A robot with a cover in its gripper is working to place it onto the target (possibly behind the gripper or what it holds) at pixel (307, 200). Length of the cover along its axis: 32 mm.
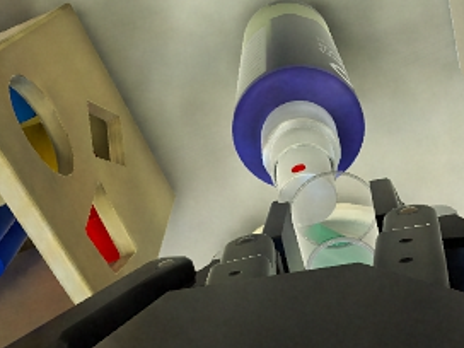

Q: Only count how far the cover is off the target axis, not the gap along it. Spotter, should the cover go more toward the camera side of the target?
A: Yes

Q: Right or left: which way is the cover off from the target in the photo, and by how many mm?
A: Right, 7.3 mm

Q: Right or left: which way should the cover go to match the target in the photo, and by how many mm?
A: Left, 7.3 mm

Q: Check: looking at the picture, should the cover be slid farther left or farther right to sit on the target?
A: Farther left

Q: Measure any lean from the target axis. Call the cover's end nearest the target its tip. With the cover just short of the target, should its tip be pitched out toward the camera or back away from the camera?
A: Out toward the camera

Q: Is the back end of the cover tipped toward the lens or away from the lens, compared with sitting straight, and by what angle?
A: Toward the lens, 1.8°
